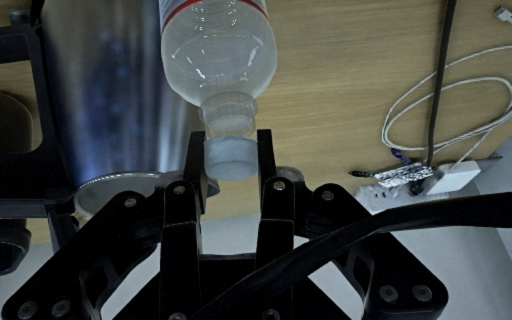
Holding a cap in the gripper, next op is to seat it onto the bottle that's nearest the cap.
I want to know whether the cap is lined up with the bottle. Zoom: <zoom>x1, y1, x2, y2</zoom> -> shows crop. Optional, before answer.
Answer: <zoom>180, 100, 280, 200</zoom>
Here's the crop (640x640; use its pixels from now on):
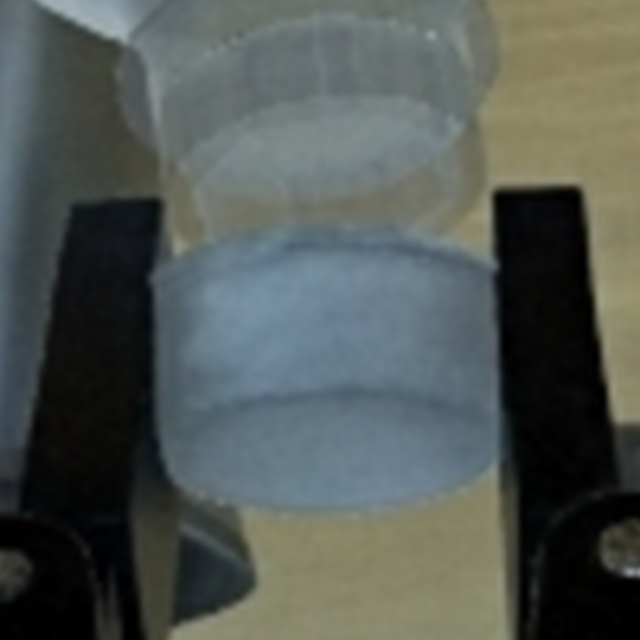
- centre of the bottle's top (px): x=329, y=193
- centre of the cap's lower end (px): x=327, y=306
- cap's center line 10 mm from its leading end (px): x=330, y=430
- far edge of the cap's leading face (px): x=341, y=379
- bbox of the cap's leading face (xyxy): [132, 220, 519, 380]
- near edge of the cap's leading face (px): x=310, y=221
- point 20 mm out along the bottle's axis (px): x=364, y=418
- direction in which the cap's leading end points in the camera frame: [-0.05, -0.92, 0.38]
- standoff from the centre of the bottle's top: 11.4 mm
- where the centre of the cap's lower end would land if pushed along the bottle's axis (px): x=308, y=179
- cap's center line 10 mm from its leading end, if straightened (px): x=344, y=423

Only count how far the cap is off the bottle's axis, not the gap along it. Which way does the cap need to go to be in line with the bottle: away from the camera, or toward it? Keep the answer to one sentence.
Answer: It needs to go away from the camera.

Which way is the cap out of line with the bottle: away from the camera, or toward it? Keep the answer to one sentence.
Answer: It is out of line toward the camera.

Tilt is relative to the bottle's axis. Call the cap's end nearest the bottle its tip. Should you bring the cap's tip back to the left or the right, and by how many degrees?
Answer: The left, 6°

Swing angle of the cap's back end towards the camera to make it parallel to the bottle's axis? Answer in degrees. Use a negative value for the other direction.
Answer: 6

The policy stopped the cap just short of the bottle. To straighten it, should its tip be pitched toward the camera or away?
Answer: Its tip should be pitched away from the camera.
